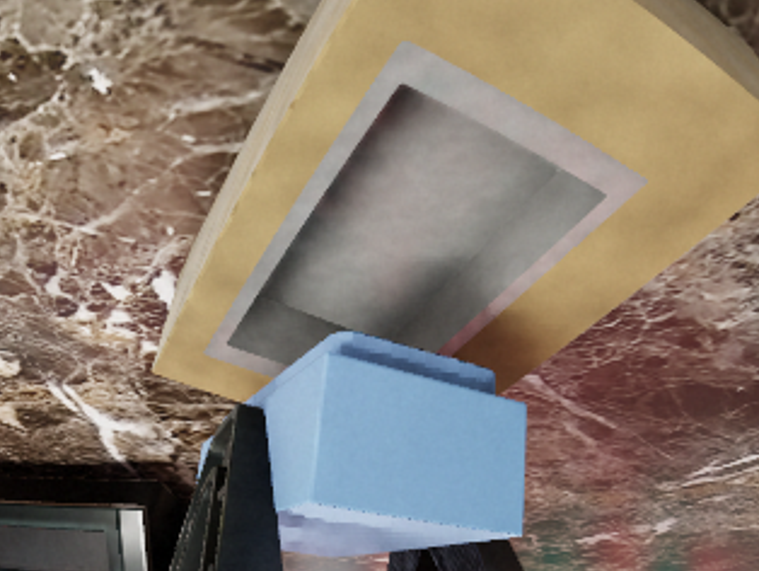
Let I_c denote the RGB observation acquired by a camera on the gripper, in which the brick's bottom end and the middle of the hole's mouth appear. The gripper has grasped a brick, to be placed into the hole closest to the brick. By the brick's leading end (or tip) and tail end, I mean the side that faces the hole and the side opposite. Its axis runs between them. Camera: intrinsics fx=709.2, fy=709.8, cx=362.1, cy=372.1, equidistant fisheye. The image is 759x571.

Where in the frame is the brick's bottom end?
[338, 400]
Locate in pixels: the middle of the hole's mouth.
[390, 278]
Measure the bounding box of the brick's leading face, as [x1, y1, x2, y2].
[220, 325, 505, 445]
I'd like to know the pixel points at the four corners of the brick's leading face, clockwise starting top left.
[220, 420], [339, 325], [505, 371], [338, 445]
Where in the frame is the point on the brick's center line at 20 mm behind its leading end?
[327, 515]
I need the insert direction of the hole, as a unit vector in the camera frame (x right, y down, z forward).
[0.07, -0.83, 0.56]
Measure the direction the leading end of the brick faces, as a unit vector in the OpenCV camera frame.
[0.09, -0.94, 0.34]
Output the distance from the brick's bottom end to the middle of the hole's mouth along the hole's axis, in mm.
13.2 mm
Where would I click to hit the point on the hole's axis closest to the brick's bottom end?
[386, 343]
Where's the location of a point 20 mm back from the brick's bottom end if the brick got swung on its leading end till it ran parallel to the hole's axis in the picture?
[327, 508]
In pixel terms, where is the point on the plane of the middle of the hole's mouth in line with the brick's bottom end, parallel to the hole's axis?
[345, 338]
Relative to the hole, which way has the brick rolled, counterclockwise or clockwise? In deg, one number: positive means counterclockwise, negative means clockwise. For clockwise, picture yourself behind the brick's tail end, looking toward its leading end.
0
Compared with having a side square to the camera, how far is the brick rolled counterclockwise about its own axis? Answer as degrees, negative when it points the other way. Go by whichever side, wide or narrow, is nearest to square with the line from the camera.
-23
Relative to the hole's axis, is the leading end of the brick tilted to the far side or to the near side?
near side
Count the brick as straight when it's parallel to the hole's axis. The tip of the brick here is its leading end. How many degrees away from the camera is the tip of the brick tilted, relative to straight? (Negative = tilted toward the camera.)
-14°
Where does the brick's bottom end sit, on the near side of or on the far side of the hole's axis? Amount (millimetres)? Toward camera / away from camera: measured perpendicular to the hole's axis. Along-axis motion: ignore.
far side, 17.6 mm
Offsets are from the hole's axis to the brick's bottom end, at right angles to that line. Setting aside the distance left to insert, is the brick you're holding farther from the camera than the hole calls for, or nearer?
Farther
